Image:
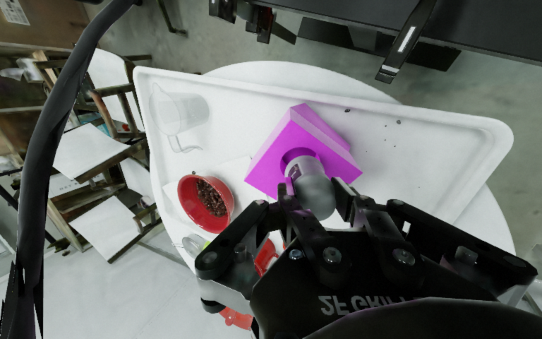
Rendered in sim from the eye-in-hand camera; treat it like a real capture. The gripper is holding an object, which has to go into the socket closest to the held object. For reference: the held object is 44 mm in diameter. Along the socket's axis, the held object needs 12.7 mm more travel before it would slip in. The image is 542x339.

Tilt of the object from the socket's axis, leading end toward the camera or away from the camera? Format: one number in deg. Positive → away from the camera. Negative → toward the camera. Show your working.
If it were straight, the object would be seen about 32° from end-on
It's seen about 23° from end-on
Its tail end leans 32 - 23 = 9° toward the camera, so its leading end points away from the camera
So: 9
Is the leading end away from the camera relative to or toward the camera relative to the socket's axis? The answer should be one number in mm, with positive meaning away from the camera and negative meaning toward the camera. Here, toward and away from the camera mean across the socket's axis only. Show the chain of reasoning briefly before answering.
Leading end at [304, 173], socket at [299, 165]
Gap along the axis ≈ 12.7 mm
Pushed straight in, it lands at [303, 168]
Its miss has a component of 3.1 px away from the camera
Scale that way ≈ 0.73 px/mm
Offset = 3.1 / 0.73 = 4.2 mm
So: 4.2
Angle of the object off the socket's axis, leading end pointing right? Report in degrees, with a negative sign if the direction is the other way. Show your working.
Leading end at [304, 173]
50 mm back along its center line: [313, 194]
If it were straight, that would be at [308, 203]
The difference has a component of 5.4 px right
At about 1.16 px/mm, that's 5.4 / 1.16 = 4.7 mm
Its tail end leans asin(4.7 / 50) = 5° that way, so its leading end points left
So: -5
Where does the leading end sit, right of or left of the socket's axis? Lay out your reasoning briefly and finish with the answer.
Leading end at [304, 173], socket at [299, 165]
Gap along the axis ≈ 12.7 mm
Pushed straight in, it lands at [303, 168]
Its miss has a component of 3.0 px right
Scale that way ≈ 0.86 px/mm
Offset = 3.0 / 0.86 = 3.5 mm
So: Right
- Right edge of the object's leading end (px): [323, 170]
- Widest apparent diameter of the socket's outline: 41 px
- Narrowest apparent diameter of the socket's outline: 35 px
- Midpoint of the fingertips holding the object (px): [310, 187]
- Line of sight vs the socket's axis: 29 deg
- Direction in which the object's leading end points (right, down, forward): [0.02, -0.34, 0.94]
